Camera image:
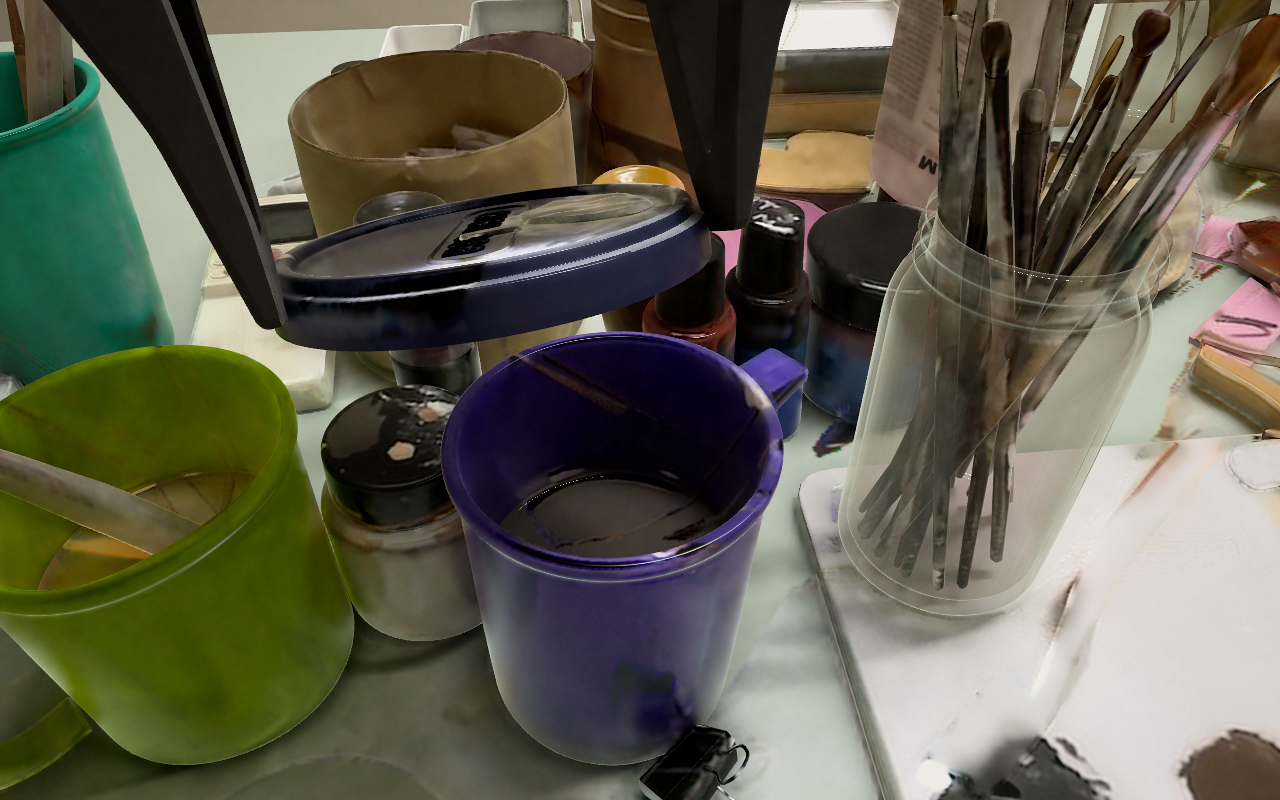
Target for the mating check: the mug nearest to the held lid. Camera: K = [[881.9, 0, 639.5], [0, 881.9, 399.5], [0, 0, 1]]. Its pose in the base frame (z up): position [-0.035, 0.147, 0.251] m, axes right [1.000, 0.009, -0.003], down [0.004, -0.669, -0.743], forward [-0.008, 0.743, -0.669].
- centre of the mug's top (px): (612, 431)
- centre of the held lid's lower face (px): (496, 278)
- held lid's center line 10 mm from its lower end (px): (486, 230)
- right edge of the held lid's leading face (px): (709, 242)
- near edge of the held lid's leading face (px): (474, 343)
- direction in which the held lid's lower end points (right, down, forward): [0.14, 0.92, 0.37]
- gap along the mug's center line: 52 mm
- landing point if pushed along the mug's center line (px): (520, 456)
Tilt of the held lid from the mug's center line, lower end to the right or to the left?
right
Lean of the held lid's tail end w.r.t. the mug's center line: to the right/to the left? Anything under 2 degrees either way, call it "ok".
left
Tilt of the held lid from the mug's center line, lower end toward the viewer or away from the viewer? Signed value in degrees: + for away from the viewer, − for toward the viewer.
-21
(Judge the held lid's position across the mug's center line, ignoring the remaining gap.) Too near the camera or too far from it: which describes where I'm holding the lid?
Too near the camera.
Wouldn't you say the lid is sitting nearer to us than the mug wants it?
Yes
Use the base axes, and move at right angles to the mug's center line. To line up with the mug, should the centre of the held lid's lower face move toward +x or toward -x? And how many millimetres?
+x, 22 mm
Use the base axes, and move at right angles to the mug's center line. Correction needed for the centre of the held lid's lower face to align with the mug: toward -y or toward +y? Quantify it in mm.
+y, 9 mm
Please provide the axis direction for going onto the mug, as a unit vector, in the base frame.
[0.00, 0.00, -1.00]
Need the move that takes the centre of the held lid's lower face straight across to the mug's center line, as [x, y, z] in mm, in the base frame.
[22.4, 8.8, 0.0]
